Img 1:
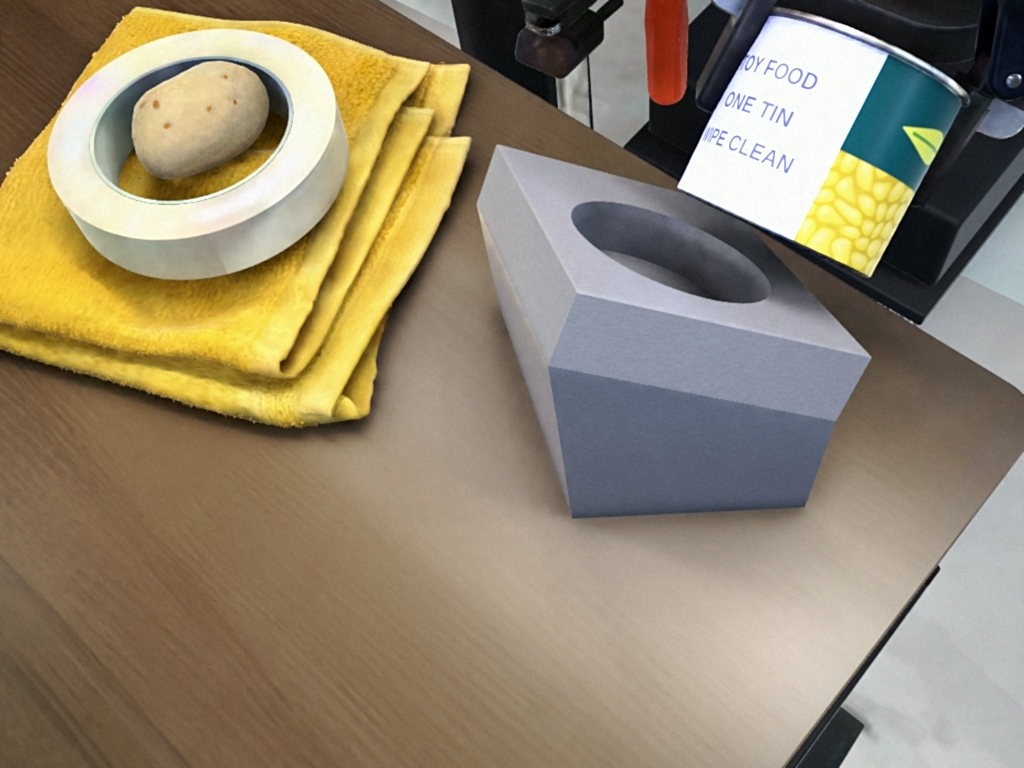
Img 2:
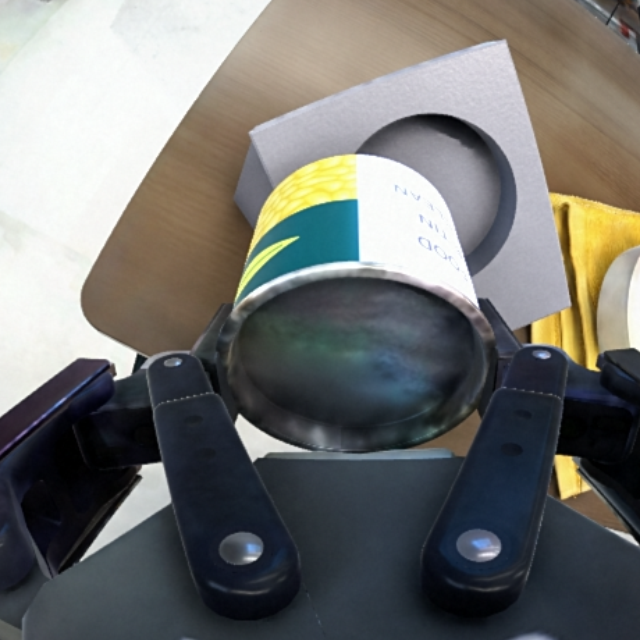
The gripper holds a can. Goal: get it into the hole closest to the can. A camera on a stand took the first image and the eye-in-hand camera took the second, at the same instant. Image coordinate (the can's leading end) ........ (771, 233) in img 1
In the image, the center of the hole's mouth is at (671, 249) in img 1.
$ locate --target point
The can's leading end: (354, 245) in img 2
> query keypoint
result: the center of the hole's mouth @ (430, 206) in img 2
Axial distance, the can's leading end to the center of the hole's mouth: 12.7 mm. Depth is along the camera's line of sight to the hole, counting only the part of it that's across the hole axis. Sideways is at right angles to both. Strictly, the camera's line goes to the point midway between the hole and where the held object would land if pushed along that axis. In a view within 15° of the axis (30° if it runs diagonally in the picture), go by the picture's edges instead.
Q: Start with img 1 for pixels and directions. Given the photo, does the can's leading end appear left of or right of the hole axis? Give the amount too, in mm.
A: 25.2 mm right

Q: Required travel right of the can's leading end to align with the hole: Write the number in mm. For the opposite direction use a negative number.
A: -25.2

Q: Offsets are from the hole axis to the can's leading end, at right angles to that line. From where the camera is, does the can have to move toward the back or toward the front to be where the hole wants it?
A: front

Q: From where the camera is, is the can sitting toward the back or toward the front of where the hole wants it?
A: back

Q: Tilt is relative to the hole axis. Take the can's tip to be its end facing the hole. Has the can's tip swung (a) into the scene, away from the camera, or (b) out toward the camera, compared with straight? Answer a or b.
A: b
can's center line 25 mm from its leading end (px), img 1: (810, 156)
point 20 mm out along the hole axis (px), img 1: (697, 188)
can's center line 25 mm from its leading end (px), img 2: (355, 296)
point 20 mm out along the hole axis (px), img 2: (445, 223)
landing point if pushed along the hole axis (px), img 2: (351, 233)
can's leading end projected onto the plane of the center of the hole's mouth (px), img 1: (753, 270)

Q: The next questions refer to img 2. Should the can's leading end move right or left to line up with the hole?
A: right
